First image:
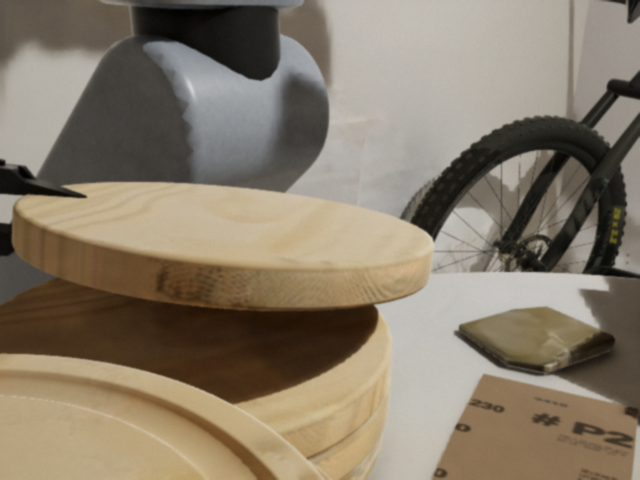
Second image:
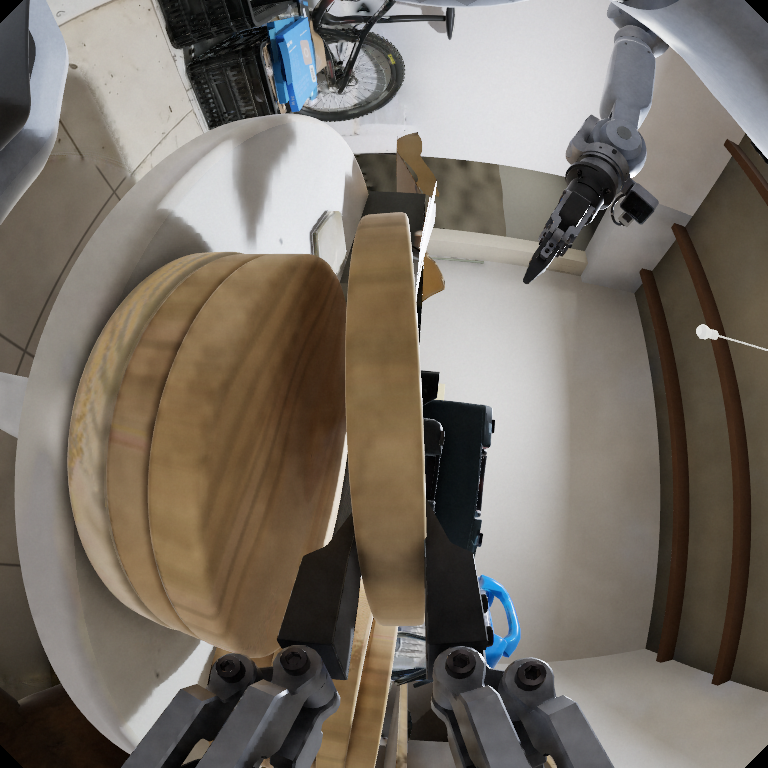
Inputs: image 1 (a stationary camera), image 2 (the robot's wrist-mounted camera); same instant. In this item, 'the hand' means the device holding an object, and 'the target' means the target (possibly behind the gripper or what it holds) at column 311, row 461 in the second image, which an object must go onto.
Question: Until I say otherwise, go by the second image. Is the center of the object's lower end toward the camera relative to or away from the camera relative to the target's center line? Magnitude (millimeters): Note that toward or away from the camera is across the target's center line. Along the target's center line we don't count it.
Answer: away, 7 mm
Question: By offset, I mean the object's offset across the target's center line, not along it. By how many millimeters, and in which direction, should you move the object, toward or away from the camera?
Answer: 7 mm toward the camera
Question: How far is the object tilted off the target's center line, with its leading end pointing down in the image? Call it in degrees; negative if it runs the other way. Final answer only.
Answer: +9
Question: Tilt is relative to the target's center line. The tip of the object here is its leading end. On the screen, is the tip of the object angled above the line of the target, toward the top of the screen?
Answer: No
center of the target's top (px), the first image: [187, 325]
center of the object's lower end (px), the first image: [228, 250]
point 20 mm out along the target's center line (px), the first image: [186, 288]
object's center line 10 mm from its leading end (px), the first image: [230, 231]
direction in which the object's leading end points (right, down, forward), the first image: [-0.11, 0.97, 0.19]
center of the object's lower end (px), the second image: [381, 420]
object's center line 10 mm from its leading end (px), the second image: [400, 419]
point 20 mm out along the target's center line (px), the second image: [348, 467]
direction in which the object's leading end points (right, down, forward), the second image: [-1.00, 0.05, 0.08]
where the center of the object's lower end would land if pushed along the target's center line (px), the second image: [320, 412]
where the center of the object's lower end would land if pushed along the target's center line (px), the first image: [228, 310]
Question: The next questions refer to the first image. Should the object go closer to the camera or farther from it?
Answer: Closer
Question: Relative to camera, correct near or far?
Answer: Near
